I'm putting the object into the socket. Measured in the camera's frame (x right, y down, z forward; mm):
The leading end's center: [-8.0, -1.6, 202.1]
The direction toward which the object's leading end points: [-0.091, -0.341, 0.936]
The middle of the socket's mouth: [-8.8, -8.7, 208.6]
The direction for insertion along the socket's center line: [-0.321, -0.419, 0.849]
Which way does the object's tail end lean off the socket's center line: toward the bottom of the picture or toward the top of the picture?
Up
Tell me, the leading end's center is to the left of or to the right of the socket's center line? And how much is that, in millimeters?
2.2 mm left
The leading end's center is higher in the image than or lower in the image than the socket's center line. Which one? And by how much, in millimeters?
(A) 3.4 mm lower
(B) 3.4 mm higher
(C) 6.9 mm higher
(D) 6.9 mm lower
A
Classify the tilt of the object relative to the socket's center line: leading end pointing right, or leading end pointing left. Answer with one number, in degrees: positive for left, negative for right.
-13
